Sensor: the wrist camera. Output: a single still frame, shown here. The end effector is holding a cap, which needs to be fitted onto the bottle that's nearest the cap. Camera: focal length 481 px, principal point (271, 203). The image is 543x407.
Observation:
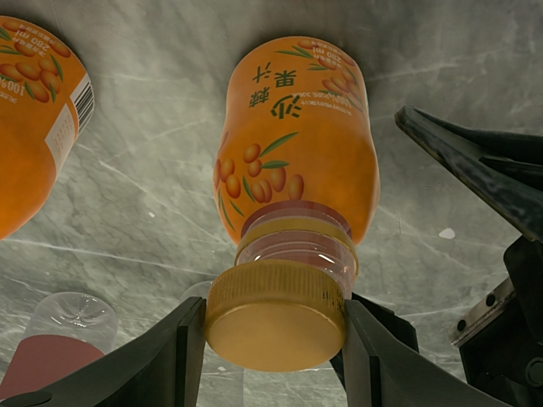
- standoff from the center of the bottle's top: 4.5 mm
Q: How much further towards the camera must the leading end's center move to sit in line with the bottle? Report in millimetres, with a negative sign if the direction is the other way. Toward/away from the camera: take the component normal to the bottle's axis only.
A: -4.1
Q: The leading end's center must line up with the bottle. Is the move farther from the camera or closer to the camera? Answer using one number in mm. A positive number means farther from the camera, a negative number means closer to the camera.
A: 4.1
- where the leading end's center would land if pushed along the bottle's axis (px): (276, 289)
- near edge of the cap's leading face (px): (275, 258)
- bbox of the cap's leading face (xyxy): [208, 258, 344, 337]
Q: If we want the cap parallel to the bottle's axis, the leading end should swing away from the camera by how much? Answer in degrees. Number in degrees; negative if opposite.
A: -1
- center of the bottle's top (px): (295, 297)
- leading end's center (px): (275, 302)
